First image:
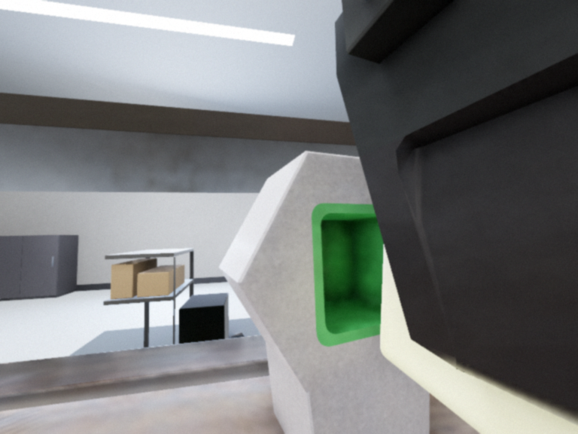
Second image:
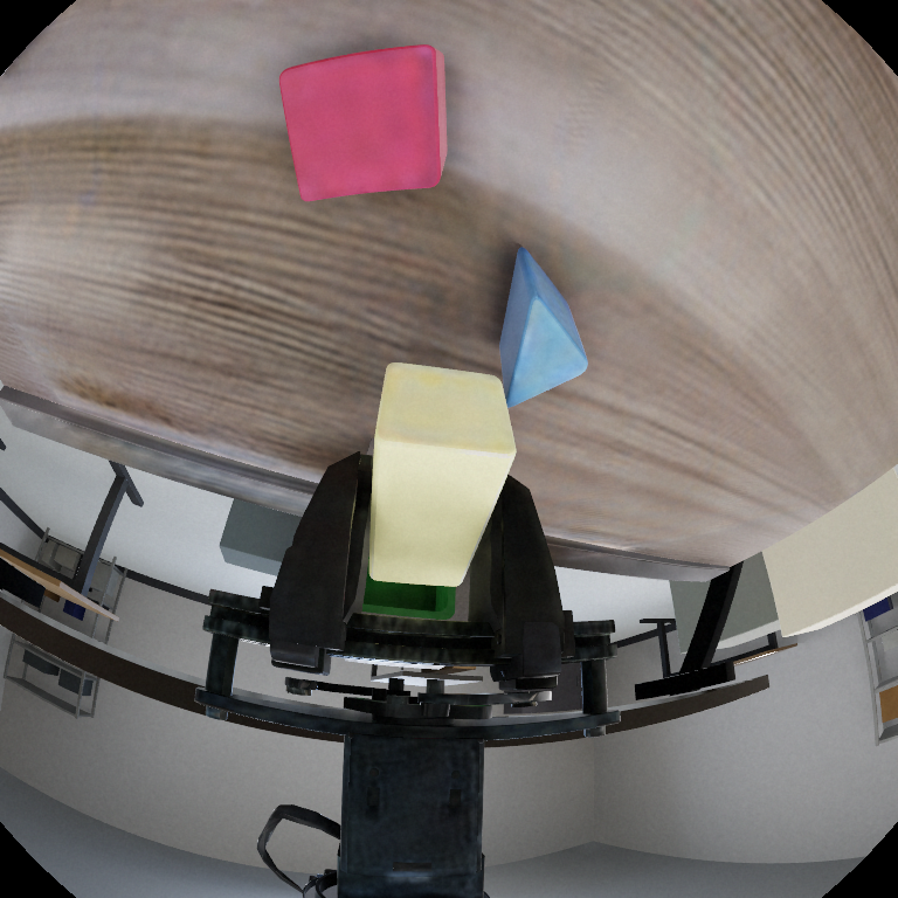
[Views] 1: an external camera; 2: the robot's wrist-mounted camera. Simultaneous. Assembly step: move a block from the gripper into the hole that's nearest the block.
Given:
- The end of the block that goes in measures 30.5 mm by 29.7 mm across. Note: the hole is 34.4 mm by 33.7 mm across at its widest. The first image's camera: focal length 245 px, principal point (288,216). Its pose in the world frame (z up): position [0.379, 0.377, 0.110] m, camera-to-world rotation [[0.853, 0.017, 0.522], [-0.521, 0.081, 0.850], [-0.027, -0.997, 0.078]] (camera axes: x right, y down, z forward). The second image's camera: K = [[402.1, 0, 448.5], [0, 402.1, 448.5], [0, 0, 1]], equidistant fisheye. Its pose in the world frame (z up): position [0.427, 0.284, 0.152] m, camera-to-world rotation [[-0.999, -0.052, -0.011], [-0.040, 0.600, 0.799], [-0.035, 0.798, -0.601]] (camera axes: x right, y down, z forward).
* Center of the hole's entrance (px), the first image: (370,268)
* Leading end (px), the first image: (429,278)
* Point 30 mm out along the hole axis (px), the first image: (475,285)
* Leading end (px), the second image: (416,545)
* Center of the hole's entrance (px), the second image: (404,565)
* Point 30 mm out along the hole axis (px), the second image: (413,533)
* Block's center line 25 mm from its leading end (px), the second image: (426,499)
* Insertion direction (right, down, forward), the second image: [-0.18, 0.59, 0.79]
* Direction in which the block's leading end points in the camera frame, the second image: [-0.17, 0.71, 0.69]
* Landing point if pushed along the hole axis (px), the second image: (410,566)
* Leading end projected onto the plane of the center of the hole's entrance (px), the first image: (364,267)
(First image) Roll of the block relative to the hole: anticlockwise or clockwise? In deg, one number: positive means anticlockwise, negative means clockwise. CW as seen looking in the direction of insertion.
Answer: 1
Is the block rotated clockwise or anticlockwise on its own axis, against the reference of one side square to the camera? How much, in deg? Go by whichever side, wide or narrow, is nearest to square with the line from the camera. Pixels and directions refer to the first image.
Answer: Anticlockwise, 20°
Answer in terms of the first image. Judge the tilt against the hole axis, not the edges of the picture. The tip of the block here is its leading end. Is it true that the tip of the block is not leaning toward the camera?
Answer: No
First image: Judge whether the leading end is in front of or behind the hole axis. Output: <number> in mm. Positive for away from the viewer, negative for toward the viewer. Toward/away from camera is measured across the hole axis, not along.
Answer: -2.2
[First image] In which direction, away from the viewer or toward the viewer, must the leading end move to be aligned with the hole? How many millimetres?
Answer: Away, 2.2 mm
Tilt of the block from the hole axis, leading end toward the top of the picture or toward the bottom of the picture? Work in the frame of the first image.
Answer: Up
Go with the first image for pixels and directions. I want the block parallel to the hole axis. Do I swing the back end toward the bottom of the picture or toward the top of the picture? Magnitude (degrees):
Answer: Up, 9°
